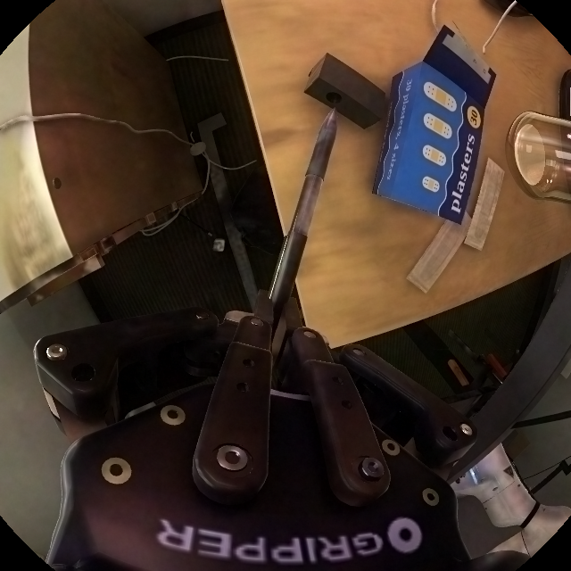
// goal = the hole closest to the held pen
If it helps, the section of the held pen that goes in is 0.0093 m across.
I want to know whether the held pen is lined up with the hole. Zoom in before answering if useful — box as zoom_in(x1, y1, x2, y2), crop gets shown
zoom_in(280, 60, 380, 160)
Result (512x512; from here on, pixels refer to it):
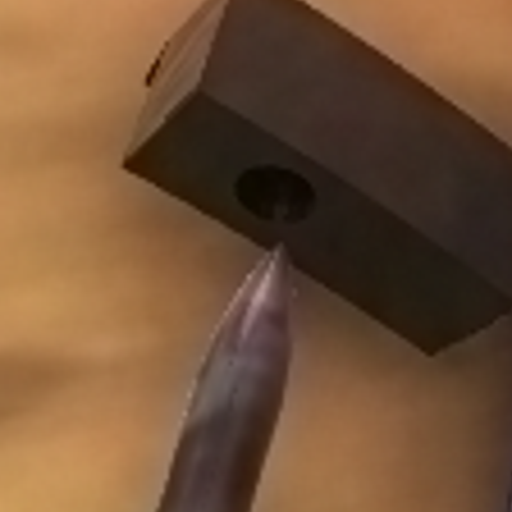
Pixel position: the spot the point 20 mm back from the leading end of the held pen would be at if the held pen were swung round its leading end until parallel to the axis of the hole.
x=250, y=368
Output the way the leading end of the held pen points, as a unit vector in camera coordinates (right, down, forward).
[0.28, -0.96, -0.03]
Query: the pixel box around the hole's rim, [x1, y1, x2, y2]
[234, 166, 317, 223]
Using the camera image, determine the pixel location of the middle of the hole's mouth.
x=275, y=195
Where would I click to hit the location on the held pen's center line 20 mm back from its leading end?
x=244, y=374
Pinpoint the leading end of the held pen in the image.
x=281, y=247
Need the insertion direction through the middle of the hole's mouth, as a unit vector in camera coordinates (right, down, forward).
[0.26, -0.97, 0.04]
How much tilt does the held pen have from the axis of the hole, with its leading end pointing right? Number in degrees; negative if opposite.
+1.4
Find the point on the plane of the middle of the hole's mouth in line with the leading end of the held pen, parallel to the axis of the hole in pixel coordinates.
x=293, y=200
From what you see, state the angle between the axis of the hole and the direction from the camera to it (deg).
43.7
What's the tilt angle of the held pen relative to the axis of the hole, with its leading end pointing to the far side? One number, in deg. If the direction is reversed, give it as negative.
-3.9
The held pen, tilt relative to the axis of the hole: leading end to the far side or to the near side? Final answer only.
Near side
